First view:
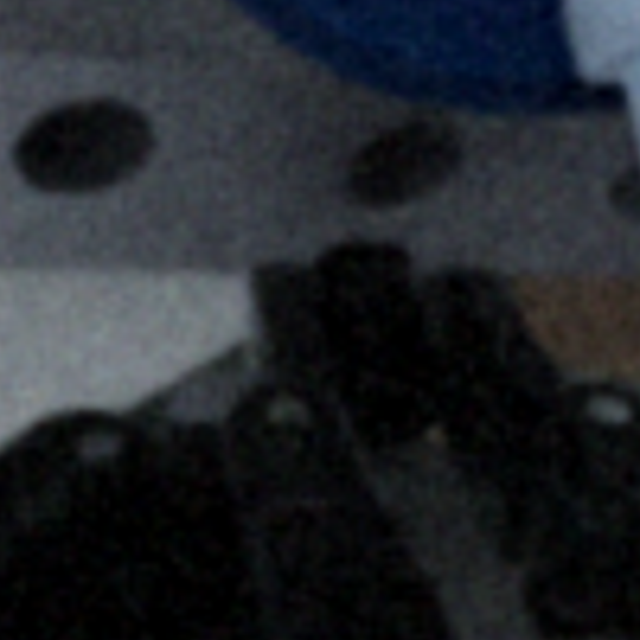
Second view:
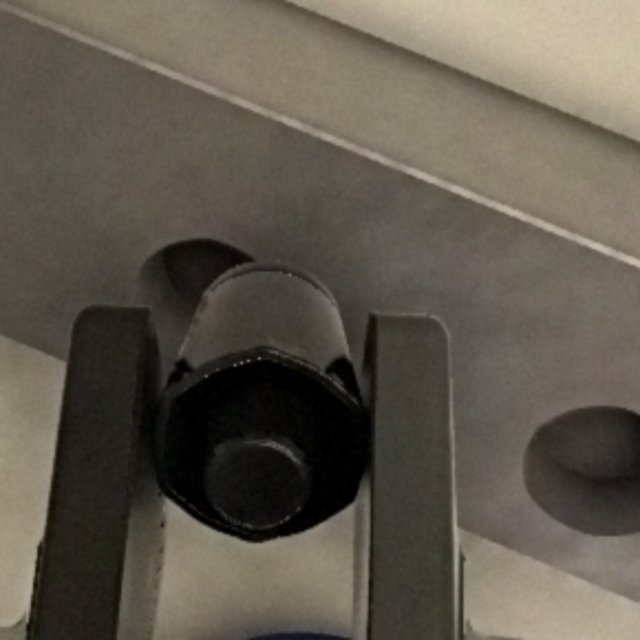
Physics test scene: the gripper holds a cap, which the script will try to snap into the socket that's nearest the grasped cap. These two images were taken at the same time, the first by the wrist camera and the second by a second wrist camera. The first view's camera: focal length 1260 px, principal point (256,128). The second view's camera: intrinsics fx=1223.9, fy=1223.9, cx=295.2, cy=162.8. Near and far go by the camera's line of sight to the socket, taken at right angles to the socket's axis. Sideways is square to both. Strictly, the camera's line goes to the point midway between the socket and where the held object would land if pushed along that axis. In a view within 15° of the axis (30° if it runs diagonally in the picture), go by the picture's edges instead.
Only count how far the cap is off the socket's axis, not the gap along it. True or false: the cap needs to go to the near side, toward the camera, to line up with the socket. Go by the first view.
True
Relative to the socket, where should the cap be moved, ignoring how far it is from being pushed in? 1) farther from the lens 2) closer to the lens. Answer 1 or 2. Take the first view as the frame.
2
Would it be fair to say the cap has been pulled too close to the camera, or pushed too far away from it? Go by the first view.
pushed
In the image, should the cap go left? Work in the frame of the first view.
No
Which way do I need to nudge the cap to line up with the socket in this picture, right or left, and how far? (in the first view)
Right, 11.2 mm
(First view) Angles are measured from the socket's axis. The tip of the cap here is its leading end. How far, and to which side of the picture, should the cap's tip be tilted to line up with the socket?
13° to the left
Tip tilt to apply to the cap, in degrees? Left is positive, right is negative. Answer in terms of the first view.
+13°
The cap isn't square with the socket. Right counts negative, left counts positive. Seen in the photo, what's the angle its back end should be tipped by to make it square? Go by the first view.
-13°
